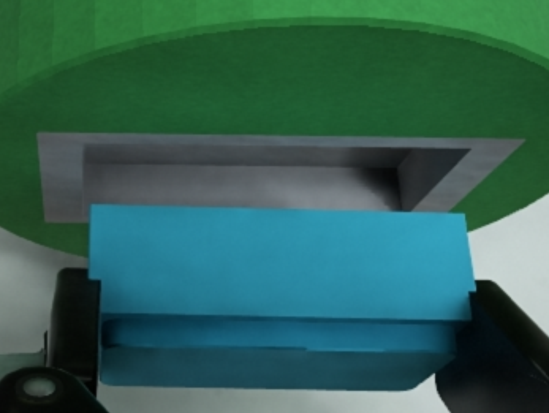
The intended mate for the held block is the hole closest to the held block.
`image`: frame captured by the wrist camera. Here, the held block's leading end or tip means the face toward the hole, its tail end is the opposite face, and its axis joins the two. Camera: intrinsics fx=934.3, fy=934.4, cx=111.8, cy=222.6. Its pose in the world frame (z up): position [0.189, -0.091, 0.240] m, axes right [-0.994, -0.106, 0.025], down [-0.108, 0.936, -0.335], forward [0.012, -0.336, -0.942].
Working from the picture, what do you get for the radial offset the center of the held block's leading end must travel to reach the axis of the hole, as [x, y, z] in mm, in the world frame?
[-1.5, -0.2, -6.4]

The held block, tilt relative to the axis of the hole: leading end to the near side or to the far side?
Far side

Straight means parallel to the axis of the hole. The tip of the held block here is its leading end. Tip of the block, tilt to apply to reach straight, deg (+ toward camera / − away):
4°

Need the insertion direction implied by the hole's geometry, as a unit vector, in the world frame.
[0.11, -0.99, 0.00]

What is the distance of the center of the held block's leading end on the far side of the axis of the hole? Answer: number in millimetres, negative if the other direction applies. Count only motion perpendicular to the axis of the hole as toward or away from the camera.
-7

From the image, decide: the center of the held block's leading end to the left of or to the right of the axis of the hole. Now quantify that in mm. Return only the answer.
0 mm

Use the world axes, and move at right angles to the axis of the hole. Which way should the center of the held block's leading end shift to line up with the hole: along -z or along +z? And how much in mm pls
-z, 6 mm

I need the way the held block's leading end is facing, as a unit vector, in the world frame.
[0.09, -0.99, -0.08]

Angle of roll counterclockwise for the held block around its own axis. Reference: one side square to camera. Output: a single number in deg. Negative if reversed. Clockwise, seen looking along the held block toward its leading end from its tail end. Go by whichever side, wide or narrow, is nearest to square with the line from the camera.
-11
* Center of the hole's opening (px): (259, 185)
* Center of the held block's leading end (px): (261, 244)
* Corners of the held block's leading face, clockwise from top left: (89, 203), (465, 212), (405, 278), (87, 271)
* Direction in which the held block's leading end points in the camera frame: [0.01, -0.91, 0.41]
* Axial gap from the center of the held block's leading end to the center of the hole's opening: 14 mm
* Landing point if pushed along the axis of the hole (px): (257, 172)
